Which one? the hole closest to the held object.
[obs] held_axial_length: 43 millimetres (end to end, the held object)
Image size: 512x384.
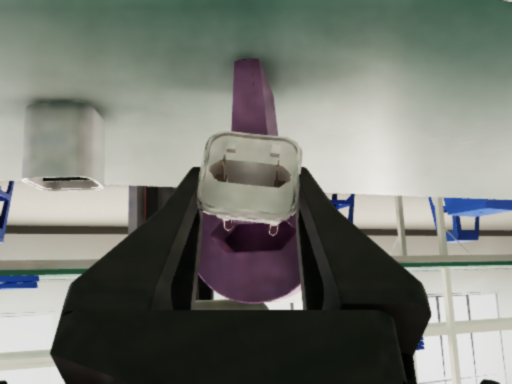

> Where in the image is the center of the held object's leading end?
(250, 230)

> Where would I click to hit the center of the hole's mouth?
(252, 233)

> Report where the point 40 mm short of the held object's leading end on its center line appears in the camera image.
(250, 173)

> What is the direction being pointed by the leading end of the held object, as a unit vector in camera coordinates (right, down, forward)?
[0.00, 0.53, 0.85]

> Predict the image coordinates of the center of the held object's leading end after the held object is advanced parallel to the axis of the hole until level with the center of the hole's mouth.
(252, 231)

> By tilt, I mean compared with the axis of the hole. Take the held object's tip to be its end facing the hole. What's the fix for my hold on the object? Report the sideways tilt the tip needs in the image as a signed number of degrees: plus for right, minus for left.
9°

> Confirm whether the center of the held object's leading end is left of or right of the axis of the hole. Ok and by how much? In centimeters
right, 0.01 cm

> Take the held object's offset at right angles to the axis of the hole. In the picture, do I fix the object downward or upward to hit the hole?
Fix it downward in the picture.

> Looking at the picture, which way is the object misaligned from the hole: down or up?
Up

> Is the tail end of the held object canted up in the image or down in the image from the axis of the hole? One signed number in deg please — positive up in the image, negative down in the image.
22

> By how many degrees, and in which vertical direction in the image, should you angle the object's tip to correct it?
22° up

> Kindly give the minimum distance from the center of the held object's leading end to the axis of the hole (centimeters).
0.07 cm
